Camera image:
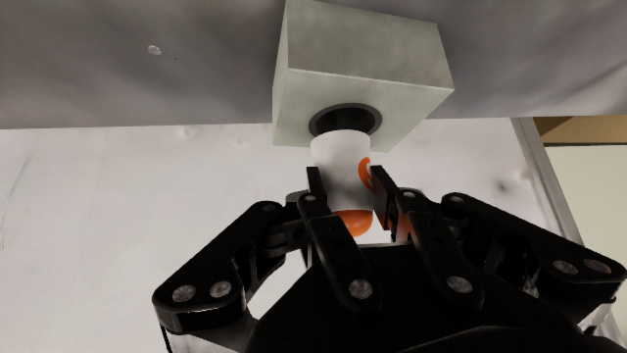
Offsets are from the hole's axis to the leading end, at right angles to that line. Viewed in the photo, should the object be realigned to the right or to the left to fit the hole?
Right
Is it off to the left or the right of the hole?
left
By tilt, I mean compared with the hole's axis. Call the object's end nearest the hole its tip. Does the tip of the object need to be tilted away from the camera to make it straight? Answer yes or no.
yes
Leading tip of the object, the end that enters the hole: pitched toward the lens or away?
Toward the lens
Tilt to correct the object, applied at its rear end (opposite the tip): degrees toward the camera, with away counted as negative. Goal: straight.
4°
